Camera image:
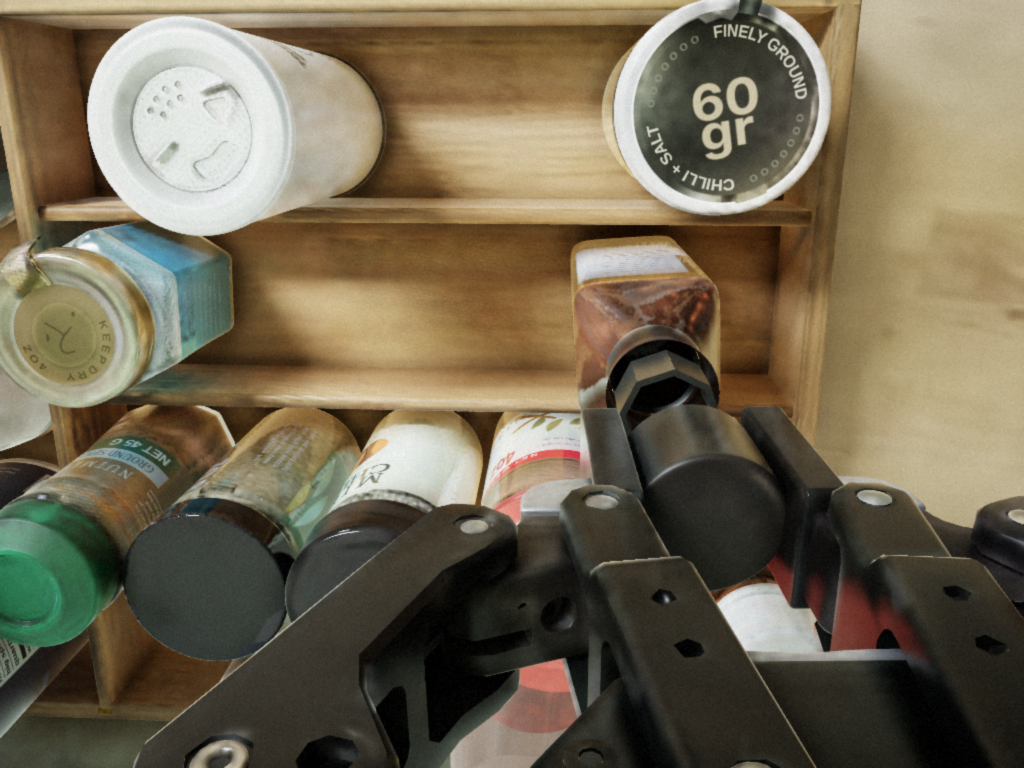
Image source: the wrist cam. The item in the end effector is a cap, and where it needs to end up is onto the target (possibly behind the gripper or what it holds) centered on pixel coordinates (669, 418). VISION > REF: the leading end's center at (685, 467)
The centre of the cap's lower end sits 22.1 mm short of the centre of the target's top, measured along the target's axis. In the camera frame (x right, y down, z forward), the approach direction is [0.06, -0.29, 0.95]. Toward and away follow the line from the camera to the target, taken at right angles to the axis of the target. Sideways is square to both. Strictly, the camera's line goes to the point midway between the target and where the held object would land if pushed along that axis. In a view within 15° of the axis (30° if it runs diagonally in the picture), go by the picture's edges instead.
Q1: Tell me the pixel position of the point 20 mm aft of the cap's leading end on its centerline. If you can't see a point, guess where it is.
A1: (709, 527)
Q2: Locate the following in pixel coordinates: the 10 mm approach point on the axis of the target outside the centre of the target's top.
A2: (675, 435)
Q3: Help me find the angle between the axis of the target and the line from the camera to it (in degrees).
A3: 21°
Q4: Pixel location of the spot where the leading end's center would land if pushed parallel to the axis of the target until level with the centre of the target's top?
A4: (671, 426)
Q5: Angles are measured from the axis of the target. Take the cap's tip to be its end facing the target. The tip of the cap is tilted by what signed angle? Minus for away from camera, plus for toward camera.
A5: +8°
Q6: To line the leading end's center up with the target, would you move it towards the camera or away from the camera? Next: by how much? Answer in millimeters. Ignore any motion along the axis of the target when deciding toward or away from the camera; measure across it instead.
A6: Towards, 1.9 mm
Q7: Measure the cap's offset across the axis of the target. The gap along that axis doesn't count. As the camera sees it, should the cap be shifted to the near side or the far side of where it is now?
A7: the near side
